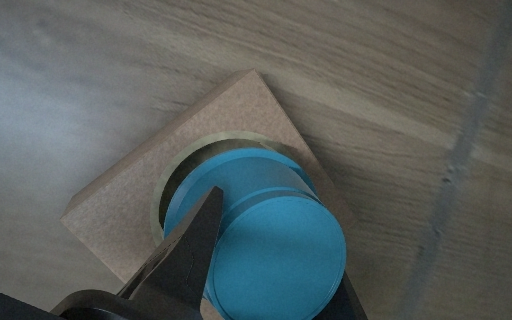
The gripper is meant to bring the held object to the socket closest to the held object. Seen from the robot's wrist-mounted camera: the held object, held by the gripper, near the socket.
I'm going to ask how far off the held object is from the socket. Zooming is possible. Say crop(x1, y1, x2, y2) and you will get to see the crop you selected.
crop(70, 70, 320, 320)
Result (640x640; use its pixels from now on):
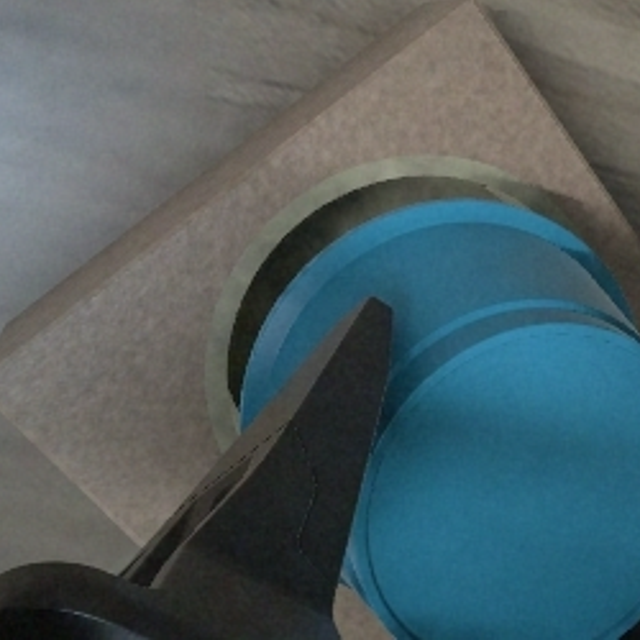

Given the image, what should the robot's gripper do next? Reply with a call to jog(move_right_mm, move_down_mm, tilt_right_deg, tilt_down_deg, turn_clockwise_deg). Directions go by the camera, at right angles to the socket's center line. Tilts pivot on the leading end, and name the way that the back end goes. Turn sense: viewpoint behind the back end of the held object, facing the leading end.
jog(1.0, 1.0, -2, -1, 0)
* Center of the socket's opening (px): [421, 363]
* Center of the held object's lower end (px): [451, 402]
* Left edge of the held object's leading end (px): [239, 428]
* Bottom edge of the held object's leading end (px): [450, 589]
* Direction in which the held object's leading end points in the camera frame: [-0.33, -0.19, 0.92]
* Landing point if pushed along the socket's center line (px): [416, 358]
